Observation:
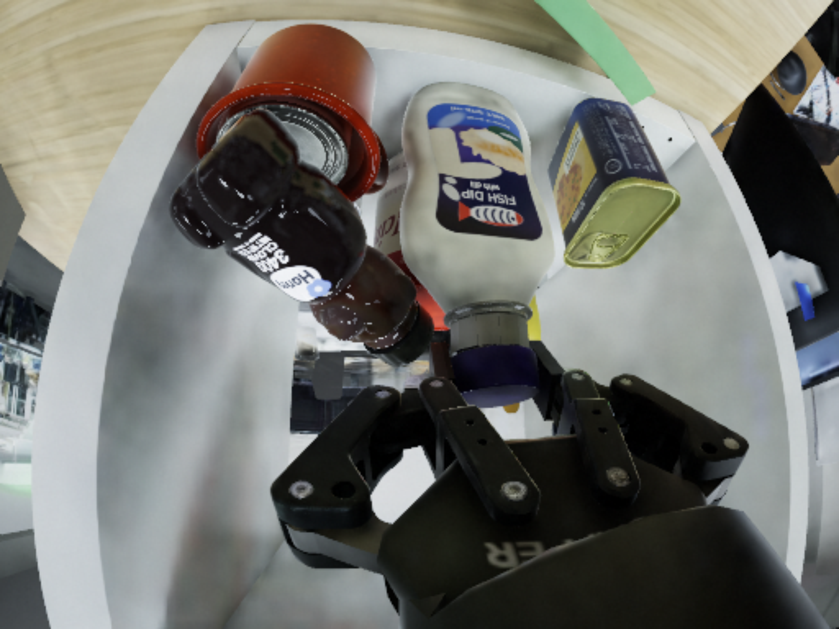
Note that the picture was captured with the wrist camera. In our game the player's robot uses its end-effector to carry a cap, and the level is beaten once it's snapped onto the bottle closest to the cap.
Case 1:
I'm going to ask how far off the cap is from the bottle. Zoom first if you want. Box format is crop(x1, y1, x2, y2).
crop(390, 280, 560, 450)
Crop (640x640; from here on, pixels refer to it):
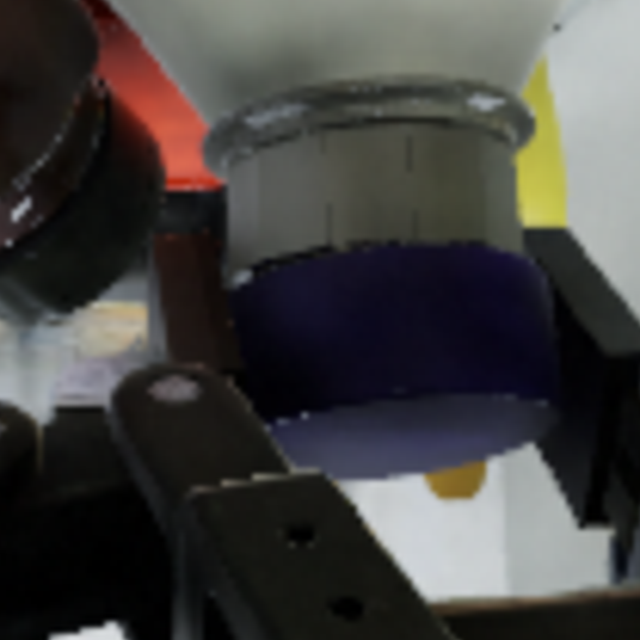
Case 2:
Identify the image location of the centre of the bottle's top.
(377, 279)
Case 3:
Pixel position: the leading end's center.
(376, 305)
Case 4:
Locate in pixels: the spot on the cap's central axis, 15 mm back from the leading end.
(388, 428)
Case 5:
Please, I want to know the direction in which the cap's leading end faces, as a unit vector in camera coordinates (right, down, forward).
[-0.02, -0.89, 0.46]
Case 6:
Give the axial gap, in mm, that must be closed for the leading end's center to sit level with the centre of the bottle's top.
3 mm
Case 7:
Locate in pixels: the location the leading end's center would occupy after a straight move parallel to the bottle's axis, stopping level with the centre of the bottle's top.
(375, 280)
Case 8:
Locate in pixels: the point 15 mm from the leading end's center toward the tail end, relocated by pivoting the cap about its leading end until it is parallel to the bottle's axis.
(383, 432)
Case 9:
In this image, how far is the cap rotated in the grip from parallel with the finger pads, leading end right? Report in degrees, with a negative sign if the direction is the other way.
0
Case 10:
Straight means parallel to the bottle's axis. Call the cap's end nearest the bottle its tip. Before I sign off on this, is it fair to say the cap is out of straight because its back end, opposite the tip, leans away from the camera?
No
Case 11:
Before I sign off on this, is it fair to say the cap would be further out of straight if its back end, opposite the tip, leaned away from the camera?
No
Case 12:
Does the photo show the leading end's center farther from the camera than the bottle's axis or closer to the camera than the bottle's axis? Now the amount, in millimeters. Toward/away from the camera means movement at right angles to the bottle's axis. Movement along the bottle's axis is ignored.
Can't tell exactly from this view: somewhere between 6 mm closer and 8 mm farther. I'd look again from closer, or from another side.
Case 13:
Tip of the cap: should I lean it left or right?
Right.
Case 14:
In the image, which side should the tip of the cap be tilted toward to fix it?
Right
